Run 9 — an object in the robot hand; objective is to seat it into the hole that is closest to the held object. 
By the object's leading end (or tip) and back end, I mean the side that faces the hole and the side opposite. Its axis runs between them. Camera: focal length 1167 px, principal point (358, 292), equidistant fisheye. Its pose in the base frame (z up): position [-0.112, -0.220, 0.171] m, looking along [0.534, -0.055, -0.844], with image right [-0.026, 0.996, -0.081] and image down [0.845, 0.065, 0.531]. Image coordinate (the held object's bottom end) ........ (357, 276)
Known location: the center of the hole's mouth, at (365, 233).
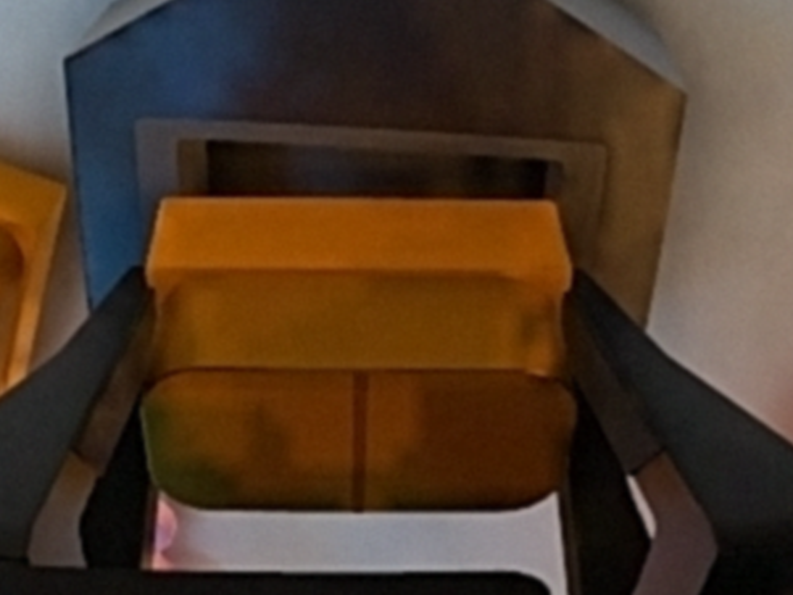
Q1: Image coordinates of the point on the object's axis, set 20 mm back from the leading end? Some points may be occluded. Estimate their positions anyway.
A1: (358, 355)
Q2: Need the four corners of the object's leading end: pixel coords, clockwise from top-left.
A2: (160, 196), (555, 199), (535, 349), (176, 346)
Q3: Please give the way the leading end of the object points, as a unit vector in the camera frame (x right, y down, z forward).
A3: [-0.01, -0.61, 0.79]
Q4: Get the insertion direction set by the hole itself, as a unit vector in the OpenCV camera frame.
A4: [0.08, -0.53, 0.84]
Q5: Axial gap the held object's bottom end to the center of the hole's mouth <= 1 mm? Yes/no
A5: no
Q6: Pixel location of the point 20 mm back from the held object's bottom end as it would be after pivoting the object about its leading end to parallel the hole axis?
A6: (346, 345)
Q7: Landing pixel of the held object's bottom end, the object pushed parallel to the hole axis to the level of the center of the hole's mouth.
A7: (360, 254)
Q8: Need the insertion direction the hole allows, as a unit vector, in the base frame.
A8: [0.00, 0.00, -1.00]
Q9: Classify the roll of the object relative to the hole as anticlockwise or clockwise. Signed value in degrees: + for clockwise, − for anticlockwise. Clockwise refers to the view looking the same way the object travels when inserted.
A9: 0
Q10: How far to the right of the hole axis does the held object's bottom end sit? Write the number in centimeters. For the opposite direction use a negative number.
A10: 0.0
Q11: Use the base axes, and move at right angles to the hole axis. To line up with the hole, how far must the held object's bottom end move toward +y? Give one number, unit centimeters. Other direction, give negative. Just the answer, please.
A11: 0.1
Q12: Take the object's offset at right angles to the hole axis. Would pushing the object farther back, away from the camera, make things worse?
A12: Yes
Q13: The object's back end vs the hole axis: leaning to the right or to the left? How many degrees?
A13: 6° right
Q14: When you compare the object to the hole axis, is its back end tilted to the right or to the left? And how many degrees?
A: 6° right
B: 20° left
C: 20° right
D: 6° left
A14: A
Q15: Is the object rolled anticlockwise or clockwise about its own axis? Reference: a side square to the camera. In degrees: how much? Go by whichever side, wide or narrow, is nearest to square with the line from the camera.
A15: 1° clockwise
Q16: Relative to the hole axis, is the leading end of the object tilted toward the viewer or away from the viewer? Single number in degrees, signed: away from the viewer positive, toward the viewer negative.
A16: -5
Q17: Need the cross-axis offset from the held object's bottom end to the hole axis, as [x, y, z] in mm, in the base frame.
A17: [-4.0, 0.7, 0.0]
